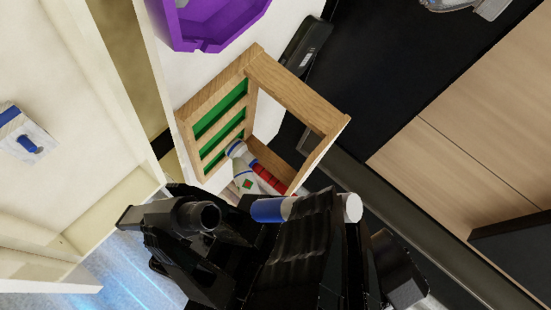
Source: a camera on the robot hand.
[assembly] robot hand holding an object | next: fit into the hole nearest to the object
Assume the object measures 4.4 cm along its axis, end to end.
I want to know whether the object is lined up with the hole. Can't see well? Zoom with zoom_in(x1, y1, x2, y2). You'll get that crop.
zoom_in(160, 130, 330, 300)
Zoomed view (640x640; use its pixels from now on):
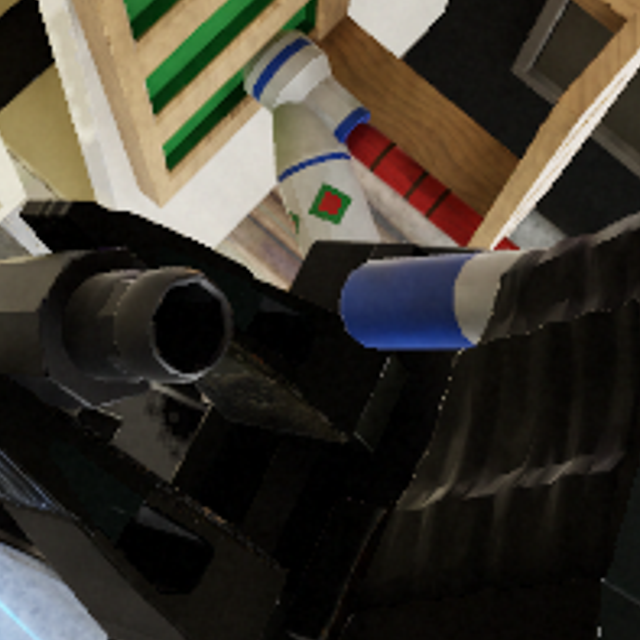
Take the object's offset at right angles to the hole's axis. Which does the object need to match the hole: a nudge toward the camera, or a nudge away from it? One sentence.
It needs a nudge away from the camera.
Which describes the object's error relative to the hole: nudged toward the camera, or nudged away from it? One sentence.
It's nudged toward the camera.
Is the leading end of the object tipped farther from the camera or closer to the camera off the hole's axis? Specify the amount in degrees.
farther, 1°
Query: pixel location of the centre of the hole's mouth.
(191, 324)
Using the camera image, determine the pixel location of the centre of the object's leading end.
(368, 304)
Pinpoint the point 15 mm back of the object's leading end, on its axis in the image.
(472, 301)
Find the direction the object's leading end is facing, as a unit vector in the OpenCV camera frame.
[-0.68, 0.14, 0.72]
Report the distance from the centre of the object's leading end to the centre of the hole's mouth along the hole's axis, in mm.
34.9 mm
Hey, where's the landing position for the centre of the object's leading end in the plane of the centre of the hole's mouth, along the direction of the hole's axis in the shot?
(177, 311)
